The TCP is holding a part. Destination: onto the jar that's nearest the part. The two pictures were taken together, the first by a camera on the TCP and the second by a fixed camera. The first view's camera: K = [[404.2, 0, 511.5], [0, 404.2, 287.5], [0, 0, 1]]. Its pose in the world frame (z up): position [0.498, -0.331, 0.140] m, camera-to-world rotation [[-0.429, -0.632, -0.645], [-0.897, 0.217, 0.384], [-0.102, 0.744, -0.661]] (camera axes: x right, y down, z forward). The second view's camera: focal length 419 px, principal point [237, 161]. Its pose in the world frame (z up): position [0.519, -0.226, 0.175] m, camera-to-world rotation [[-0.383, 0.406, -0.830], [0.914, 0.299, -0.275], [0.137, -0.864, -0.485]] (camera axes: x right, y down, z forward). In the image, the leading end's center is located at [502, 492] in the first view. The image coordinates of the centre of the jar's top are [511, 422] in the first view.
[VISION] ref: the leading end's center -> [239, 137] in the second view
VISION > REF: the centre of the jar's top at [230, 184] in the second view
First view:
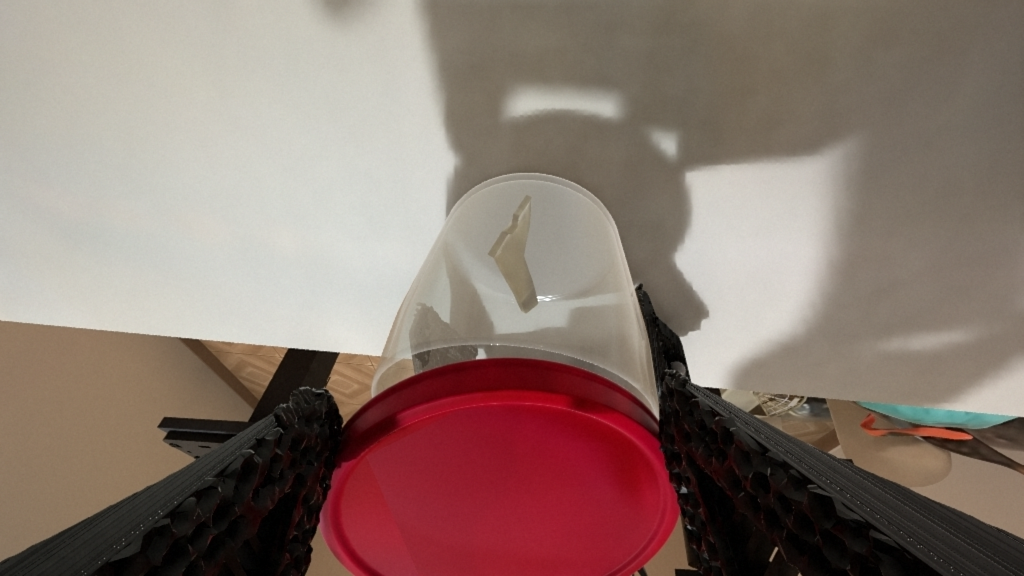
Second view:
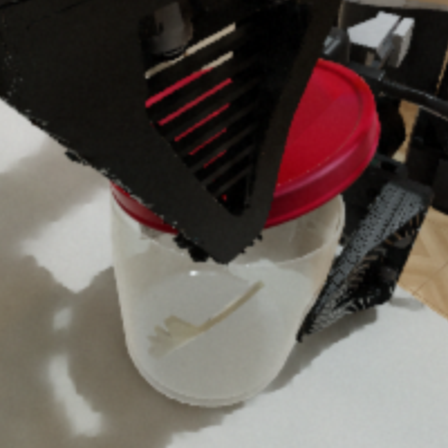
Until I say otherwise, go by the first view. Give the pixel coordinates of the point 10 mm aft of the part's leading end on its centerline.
[503, 526]

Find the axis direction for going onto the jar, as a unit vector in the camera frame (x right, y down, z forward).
[0.10, -0.74, 0.66]

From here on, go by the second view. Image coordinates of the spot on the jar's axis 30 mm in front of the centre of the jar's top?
[241, 115]

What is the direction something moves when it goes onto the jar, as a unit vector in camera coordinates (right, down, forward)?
[-0.14, 0.86, 0.49]

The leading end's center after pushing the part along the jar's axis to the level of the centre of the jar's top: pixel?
[232, 185]

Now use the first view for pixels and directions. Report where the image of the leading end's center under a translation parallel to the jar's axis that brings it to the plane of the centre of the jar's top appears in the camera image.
[510, 422]

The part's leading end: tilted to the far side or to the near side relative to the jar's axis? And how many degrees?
Far side, 21°

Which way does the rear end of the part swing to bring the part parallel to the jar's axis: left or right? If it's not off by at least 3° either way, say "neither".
Left

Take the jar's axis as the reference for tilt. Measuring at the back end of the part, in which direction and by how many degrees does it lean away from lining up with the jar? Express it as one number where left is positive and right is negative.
-7°
